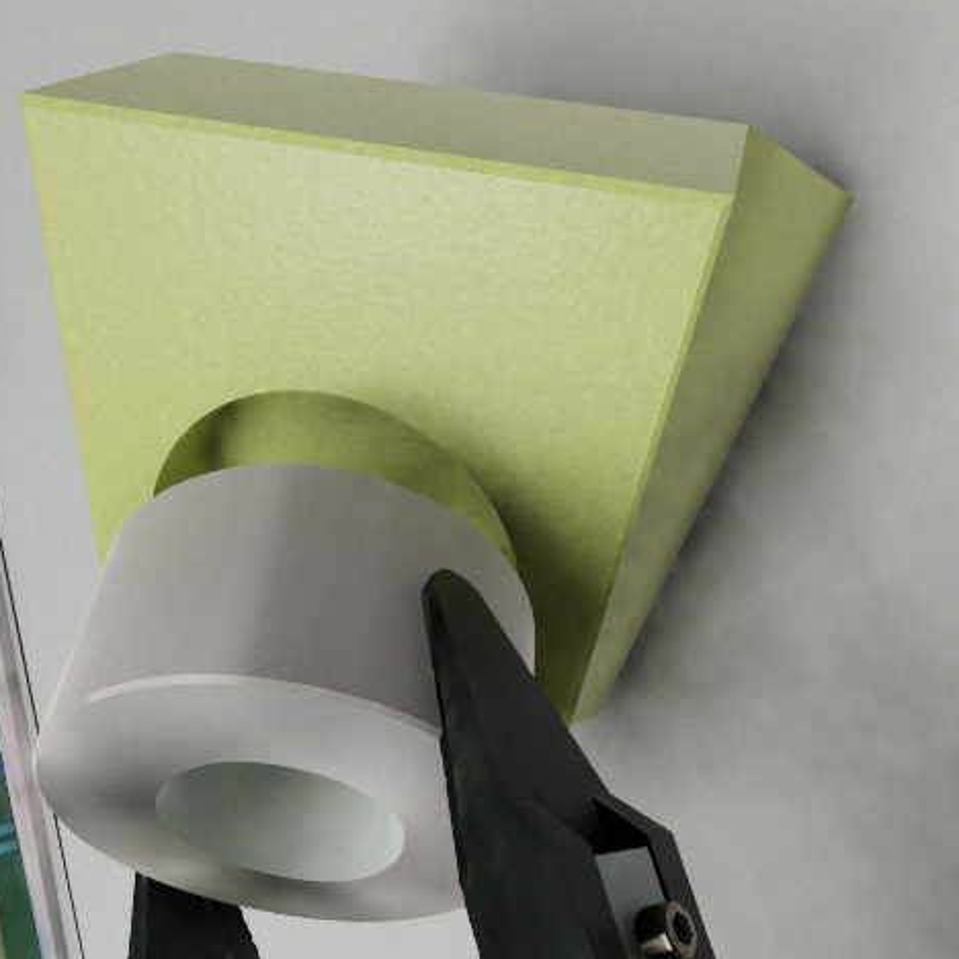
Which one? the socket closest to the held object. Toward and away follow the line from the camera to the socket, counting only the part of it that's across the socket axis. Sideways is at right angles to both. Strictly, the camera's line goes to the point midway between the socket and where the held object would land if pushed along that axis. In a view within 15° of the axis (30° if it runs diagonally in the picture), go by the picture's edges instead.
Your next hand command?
Swing the held object's tail end 17.2 degrees to the left and 6.1 degrees nearer to the camera, pivoting on its leading end. Shift the held object 2.7 mm to the left and 4.6 mm further from the camera. Then push it straight in.

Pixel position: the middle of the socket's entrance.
(326, 584)

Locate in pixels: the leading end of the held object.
(316, 630)

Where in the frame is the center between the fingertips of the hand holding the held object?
(277, 675)

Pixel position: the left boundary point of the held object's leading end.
(107, 552)

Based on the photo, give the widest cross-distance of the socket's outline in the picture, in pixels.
398 px

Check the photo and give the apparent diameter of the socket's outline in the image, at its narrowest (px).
309 px

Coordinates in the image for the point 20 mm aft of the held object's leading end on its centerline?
(295, 744)

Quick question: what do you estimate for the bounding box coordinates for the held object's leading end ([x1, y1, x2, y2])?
[105, 461, 534, 745]

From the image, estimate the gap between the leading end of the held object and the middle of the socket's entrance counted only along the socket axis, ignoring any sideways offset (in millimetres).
15.4 mm

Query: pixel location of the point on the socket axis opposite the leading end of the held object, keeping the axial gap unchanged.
(289, 639)

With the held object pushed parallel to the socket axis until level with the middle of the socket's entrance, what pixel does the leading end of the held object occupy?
(352, 575)

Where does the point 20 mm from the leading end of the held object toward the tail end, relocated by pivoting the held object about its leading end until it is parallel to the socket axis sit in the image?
(261, 717)
